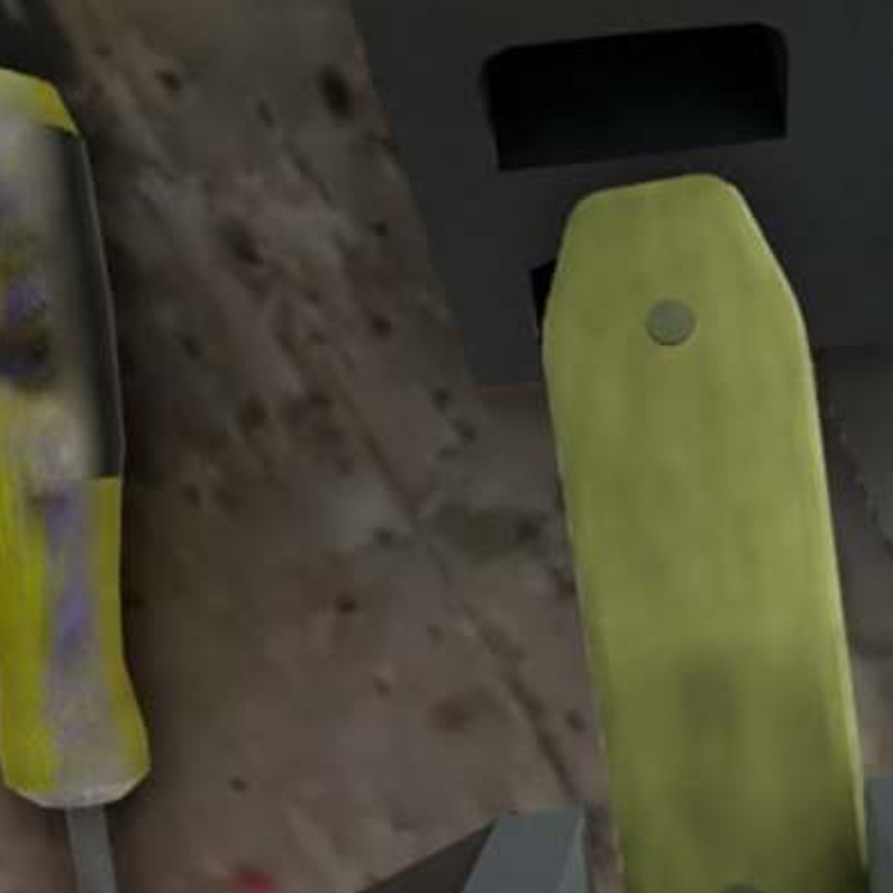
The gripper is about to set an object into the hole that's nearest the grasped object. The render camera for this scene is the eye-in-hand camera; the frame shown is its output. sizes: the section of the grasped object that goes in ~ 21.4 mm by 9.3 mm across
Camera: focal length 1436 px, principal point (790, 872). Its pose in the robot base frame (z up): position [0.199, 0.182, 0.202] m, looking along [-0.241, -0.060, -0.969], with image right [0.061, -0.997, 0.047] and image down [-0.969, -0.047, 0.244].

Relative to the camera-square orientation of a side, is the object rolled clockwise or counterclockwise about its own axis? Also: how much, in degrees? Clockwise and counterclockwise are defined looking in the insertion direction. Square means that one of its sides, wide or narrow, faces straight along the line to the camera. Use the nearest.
Counterclockwise, 7 degrees
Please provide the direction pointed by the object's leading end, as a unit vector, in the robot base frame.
[0.92, 0.17, -0.35]
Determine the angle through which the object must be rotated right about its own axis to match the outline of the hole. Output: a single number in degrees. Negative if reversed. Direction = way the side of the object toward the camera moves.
8
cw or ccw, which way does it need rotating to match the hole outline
cw
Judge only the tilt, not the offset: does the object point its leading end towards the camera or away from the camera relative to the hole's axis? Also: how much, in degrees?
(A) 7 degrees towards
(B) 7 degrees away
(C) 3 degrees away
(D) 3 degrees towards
A
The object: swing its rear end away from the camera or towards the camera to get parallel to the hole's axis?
Towards
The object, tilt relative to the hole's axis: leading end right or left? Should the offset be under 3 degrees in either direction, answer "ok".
ok
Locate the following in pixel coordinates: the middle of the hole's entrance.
(637, 97)
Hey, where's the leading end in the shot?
(655, 202)
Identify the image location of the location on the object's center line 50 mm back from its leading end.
(731, 788)
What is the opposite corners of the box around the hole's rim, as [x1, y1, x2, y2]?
[479, 24, 789, 170]
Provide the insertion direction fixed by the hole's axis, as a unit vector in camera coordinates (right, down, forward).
[-0.15, -0.96, 0.23]
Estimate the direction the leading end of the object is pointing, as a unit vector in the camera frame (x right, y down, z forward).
[-0.13, -0.99, 0.11]
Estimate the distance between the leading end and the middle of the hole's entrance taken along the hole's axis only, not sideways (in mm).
10.7 mm
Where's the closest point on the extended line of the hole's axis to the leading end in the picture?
(653, 204)
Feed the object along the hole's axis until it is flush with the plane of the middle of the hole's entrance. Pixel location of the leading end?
(639, 96)
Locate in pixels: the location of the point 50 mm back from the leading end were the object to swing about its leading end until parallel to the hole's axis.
(739, 768)
